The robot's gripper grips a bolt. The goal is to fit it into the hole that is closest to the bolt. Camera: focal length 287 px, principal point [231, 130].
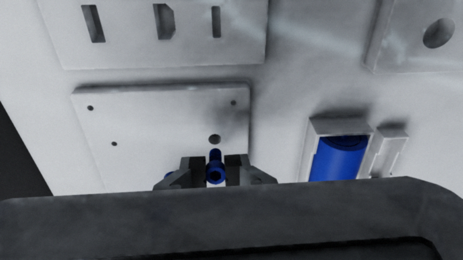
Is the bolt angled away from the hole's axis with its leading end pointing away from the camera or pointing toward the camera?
Away
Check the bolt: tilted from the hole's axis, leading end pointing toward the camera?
No
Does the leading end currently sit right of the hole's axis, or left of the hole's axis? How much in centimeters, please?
0.0 cm
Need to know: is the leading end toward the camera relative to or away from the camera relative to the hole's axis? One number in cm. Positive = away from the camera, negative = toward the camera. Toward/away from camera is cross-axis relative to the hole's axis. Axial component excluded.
0.4
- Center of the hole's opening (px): [215, 139]
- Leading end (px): [215, 153]
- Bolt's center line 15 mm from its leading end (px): [215, 164]
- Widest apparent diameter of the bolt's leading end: 12 px
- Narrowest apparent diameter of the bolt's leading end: 10 px
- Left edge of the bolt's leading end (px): [209, 153]
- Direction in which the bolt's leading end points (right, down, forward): [-0.06, -0.41, 0.91]
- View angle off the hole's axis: 38°
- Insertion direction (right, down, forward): [-0.06, -0.59, 0.81]
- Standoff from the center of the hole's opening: 0.9 cm
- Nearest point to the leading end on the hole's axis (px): [215, 148]
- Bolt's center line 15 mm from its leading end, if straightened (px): [215, 168]
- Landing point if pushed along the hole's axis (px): [215, 144]
